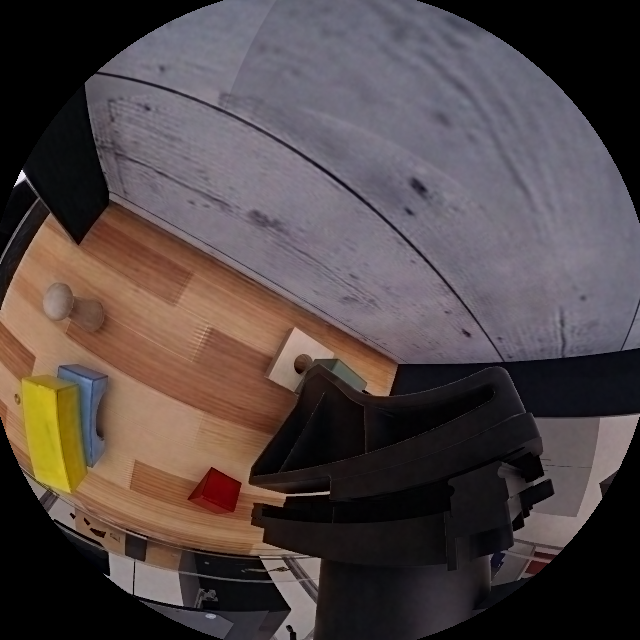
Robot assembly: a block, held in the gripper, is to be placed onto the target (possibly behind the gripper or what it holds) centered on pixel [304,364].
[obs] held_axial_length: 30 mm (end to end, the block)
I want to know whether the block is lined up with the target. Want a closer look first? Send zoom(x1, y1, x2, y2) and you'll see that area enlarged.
zoom(230, 270, 400, 440)
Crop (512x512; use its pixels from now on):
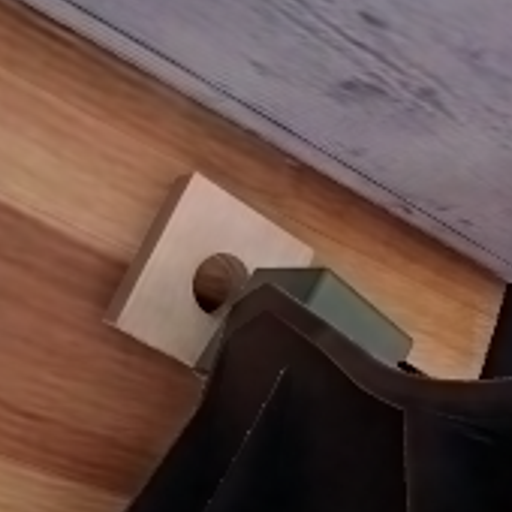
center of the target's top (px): x=223, y=285
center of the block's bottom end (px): x=267, y=350
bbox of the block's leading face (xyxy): [188, 264, 338, 432]
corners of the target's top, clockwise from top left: x=194, y=170, x=316, y=249, x=251, y=393, x=115, y=325
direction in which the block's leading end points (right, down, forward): [-0.51, 0.14, 0.85]
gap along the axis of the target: 19.0 mm
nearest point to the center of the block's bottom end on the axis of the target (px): x=259, y=288
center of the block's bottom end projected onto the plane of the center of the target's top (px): x=230, y=341
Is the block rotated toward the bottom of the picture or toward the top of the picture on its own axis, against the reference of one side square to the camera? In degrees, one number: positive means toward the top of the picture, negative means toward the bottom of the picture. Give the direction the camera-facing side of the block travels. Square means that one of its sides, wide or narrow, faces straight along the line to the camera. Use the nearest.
22
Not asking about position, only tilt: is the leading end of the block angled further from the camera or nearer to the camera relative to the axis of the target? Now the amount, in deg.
0 deg
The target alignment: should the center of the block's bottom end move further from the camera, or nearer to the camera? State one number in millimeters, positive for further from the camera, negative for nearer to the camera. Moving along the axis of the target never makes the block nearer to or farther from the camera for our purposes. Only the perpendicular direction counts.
-4.9
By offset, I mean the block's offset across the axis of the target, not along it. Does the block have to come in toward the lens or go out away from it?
in
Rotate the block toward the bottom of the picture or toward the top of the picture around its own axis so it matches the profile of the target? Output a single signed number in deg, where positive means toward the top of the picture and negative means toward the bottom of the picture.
-8
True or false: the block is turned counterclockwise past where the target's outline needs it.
False
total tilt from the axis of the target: 1 deg
